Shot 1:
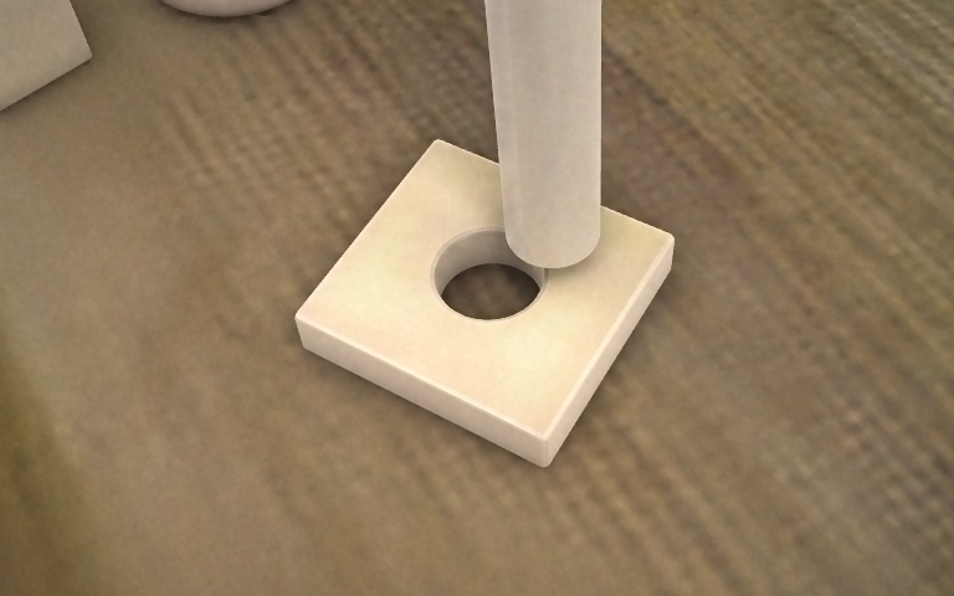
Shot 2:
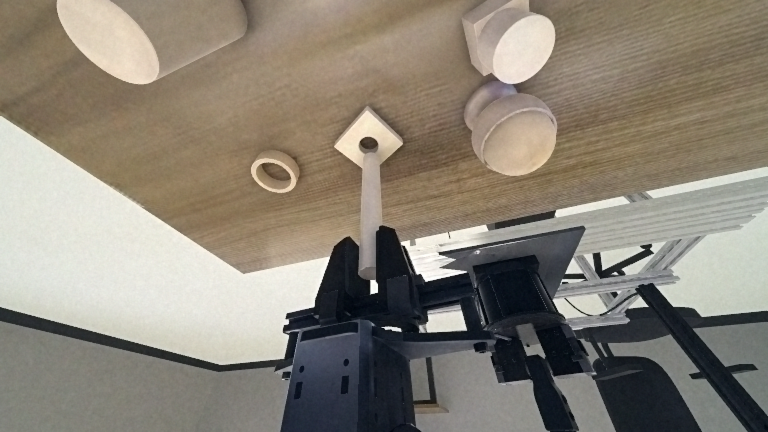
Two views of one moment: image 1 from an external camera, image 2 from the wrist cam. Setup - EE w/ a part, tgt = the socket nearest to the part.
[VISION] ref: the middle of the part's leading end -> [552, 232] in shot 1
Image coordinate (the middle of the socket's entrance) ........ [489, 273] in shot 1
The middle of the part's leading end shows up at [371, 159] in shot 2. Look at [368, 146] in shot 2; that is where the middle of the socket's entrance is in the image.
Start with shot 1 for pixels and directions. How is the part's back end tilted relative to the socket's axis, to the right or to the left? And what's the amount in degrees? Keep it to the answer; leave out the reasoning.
0°
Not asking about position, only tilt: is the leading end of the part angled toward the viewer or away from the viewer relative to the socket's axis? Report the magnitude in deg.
1° toward
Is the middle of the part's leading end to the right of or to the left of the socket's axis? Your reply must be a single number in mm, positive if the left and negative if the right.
-10.2
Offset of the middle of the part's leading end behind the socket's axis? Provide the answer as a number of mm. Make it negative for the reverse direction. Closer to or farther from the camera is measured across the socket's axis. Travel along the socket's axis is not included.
4.3
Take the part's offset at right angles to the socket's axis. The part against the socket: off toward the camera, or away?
away
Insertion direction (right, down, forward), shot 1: [0.05, 0.58, 0.82]
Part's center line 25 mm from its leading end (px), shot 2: [370, 176]
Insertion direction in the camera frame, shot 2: [-0.01, -0.73, 0.69]
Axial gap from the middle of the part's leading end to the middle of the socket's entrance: 4.4 mm
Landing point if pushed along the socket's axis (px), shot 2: [371, 156]
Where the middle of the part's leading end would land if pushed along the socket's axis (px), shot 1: [552, 249]
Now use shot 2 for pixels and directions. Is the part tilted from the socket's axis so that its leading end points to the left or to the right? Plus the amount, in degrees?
1° left
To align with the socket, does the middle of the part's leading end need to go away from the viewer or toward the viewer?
Toward
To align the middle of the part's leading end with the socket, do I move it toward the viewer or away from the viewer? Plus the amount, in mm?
10.7 mm toward
